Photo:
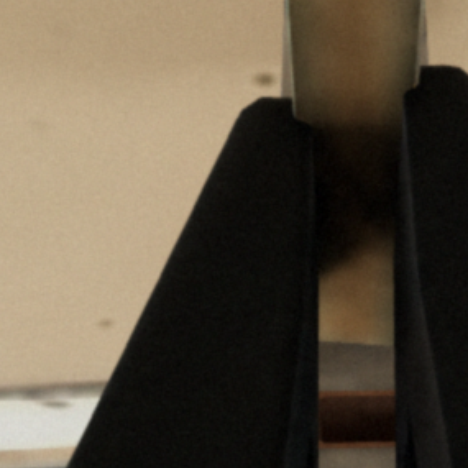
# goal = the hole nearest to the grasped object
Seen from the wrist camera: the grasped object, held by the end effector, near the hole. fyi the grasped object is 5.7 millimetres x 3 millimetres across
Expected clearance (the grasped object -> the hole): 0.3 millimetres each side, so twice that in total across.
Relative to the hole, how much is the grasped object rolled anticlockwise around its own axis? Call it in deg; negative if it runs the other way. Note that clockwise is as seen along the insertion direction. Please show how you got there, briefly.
Across its leading end, its midline runs from x=309, y=321 to x=399, y=328
Matched to the hole, that would run from x=309, y=325 to x=399, y=324
So it's rolled about 5° clockwise
=> -5
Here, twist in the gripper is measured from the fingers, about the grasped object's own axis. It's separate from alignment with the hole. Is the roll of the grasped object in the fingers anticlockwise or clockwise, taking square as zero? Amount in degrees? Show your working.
Across its leading end, its midline runs from x=309, y=321 to x=399, y=328
Square in the fingers, that would run from x=309, y=325 to x=399, y=324
So it's rolled about 5° clockwise
=> 5° clockwise
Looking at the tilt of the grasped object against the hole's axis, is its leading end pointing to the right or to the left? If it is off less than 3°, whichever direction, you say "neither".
neither
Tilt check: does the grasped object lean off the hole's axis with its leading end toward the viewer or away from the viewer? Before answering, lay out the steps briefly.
If it were straight, the grasped object would be seen about 32° from end-on
It's seen about 25° from end-on
Its back end leans 32 - 25 = 7° toward the viewer, so its leading end points away from the viewer
=> Away
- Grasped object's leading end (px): x=354, y=325
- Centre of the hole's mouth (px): x=361, y=418
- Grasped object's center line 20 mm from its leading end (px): x=355, y=155
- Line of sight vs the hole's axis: 28°
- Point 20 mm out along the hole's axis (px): x=357, y=253
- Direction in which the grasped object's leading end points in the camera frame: [-0.03, 0.49, 0.87]
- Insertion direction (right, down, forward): [-0.01, 0.60, 0.80]
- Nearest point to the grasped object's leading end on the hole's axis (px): x=359, y=328
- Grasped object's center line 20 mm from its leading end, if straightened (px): x=349, y=113
